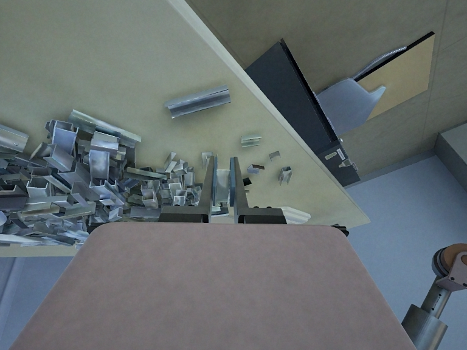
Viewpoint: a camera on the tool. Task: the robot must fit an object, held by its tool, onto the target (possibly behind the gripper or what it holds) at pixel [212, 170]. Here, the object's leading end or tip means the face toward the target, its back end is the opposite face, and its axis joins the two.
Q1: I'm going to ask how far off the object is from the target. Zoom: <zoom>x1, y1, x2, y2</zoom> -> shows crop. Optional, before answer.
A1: <zoom>150, 100, 270, 220</zoom>
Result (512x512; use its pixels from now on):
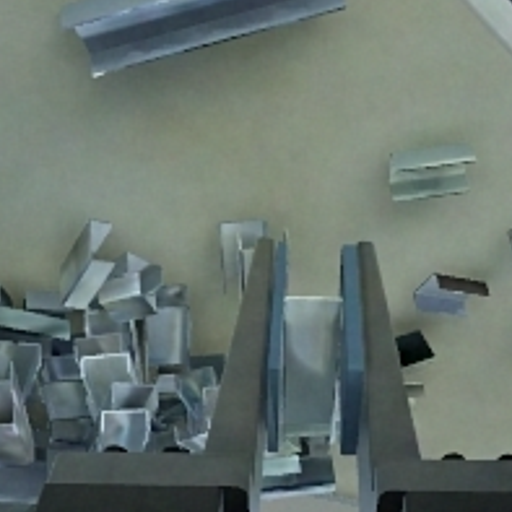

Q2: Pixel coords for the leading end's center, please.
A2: (311, 365)

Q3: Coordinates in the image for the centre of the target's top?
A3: (264, 299)

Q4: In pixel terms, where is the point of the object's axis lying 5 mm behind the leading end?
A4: (310, 384)

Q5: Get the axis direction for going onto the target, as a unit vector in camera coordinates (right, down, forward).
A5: [-0.18, -0.86, 0.48]

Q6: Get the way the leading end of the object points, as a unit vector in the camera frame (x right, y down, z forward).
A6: [-0.01, -0.80, 0.60]

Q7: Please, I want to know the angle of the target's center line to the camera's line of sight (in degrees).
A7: 59°

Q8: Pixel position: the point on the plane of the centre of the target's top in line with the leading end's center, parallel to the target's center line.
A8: (290, 241)

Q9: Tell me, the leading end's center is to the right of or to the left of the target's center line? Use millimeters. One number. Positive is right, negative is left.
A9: 9

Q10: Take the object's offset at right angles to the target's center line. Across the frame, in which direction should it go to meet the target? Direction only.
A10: left

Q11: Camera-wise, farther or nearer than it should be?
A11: Nearer

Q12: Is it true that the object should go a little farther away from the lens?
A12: Yes

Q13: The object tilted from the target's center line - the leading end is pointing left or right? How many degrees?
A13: right, 9°

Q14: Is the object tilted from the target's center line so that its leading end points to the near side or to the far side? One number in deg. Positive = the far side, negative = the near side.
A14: 8

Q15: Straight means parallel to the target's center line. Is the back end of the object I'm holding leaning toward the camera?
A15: Yes.
